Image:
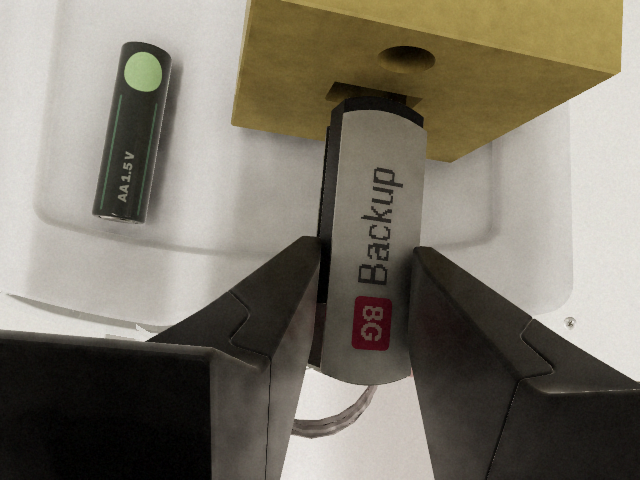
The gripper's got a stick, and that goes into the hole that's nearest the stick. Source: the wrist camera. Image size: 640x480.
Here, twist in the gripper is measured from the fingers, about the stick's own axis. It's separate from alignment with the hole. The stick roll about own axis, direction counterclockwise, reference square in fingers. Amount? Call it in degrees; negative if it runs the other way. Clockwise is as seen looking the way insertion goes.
-20

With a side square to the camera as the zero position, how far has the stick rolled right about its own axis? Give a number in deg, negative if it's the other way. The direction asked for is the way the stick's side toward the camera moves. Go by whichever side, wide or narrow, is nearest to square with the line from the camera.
25

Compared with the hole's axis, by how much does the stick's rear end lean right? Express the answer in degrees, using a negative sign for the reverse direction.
1

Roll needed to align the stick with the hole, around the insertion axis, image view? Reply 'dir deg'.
ccw 8

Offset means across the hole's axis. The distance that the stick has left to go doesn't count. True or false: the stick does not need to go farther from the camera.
False
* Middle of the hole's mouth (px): (372,99)
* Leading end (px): (378,104)
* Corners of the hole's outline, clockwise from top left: (334,81), (423,98), (405,115), (323,99)
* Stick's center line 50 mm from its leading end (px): (359,344)
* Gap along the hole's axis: 0.003 m
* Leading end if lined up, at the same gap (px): (370,113)
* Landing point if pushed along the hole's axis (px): (379,89)
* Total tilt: 1 degree
